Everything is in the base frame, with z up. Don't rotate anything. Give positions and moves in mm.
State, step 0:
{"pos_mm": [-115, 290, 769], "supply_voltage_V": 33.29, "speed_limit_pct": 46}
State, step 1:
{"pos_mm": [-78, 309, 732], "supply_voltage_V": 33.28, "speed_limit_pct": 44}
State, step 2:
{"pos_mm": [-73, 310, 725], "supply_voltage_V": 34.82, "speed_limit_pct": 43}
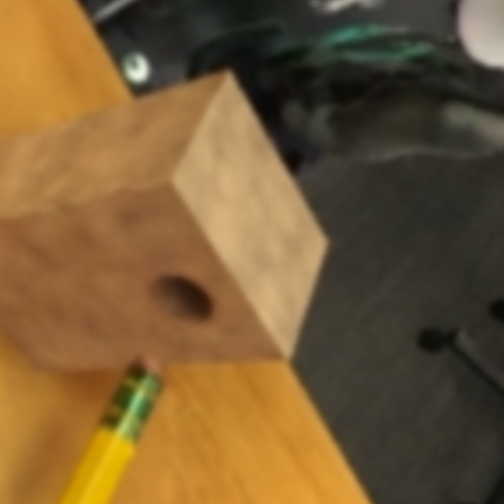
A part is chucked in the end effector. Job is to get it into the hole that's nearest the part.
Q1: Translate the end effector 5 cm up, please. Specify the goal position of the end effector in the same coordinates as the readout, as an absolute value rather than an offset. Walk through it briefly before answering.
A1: Now at [-73, 310, 725]
Move by [0, 0, 50]
x: -73 + 0 = -73
y: 310 + 0 = 310
z: 725 + 50 = 775
=> [-73, 310, 775]
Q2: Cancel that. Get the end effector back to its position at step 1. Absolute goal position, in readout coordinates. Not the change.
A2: [-78, 309, 732]
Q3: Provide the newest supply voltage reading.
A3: 34.82 V
